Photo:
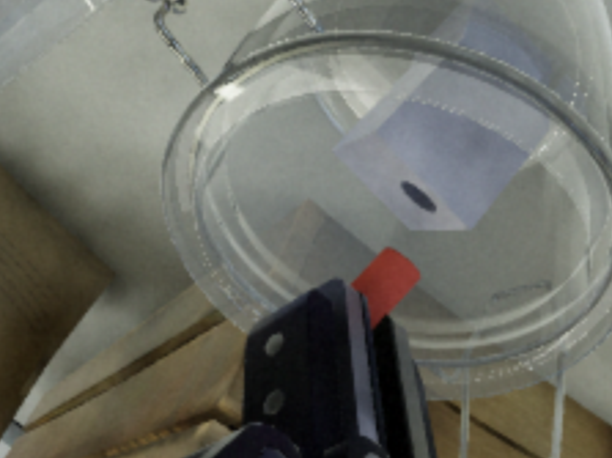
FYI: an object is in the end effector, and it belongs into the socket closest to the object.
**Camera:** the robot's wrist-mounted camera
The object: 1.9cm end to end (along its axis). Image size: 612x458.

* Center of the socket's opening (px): x=418, y=197
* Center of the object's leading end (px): x=404, y=261
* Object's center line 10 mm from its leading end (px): x=371, y=298
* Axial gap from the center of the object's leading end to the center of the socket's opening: 15.5 mm
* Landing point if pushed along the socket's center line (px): x=451, y=205
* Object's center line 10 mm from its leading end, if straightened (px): x=371, y=298

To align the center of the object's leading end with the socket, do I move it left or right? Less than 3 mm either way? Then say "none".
Left

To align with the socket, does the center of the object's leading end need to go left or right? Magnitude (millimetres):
6.5 mm left

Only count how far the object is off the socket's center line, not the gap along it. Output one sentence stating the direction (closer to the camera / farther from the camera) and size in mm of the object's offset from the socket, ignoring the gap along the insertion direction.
The object is 10.2 mm closer to the camera.
